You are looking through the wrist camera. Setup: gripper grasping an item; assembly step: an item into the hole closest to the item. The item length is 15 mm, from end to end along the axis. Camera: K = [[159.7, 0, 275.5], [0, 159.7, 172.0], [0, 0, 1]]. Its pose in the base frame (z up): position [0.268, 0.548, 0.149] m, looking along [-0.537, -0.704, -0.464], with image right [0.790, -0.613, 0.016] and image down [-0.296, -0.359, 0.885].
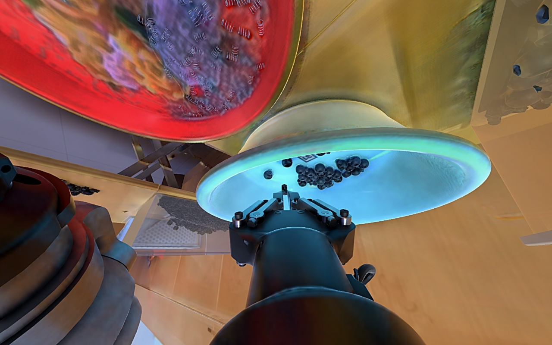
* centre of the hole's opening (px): (287, 165)
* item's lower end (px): (284, 184)
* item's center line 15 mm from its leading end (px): (284, 193)
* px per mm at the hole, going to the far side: 0.3
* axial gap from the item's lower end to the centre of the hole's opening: 36 mm
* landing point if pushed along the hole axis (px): (283, 163)
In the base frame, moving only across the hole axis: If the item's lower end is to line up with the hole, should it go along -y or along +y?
-y
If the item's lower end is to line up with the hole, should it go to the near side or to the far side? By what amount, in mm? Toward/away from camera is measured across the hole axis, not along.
Hard to tell from this view: somewhere between 2 mm to the far side and 16 mm to the far side. I'd look again from closer, or from another side.
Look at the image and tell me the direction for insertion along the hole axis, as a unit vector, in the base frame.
[0.00, 0.00, -1.00]
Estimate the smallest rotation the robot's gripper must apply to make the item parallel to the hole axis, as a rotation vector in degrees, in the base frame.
[3, -2, 0]
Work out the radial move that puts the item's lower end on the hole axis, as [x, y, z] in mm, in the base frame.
[0.1, -11.0, 0.0]
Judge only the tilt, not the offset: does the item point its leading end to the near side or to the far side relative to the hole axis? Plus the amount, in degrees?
Hard to tell from this view: probably between 8° to the near side and 42° to the far side. I'd look again from closer, or from another side.
